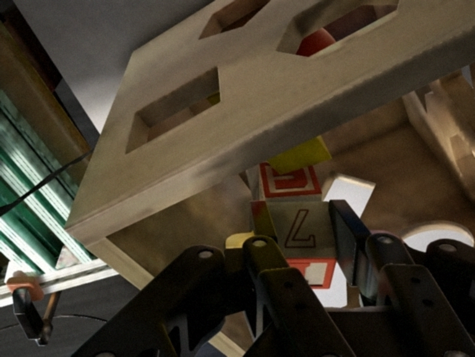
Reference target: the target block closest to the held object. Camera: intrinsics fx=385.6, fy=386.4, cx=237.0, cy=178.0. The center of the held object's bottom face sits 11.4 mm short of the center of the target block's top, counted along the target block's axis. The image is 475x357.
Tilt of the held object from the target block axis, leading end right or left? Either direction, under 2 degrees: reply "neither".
right
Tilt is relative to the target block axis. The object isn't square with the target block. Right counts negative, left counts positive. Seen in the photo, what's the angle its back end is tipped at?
8°
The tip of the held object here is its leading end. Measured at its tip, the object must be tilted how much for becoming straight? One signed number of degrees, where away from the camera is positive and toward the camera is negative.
+9°
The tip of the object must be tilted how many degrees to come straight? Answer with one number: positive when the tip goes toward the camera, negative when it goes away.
-9°
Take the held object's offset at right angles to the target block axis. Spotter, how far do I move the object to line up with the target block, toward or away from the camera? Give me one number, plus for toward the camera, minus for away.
-9.8 mm
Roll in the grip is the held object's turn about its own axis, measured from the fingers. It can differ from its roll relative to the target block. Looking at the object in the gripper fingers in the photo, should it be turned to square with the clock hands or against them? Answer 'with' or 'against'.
with
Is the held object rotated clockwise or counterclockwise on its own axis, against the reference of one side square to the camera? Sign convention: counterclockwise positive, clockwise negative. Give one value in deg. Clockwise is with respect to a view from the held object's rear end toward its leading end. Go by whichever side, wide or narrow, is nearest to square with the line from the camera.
-5
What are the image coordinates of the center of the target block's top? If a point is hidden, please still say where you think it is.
(292, 216)
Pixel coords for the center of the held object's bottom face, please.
(295, 218)
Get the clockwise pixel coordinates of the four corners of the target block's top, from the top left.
(264, 197), (323, 193), (318, 233), (264, 237)
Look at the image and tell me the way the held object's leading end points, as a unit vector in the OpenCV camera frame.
[0.04, -0.76, 0.65]
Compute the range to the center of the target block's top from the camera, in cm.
20.9 cm
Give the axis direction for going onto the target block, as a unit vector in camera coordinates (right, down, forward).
[-0.06, -0.63, 0.77]
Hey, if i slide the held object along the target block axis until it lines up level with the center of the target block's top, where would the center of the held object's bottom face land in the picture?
(291, 203)
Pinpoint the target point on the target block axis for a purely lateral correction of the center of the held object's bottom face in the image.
(296, 232)
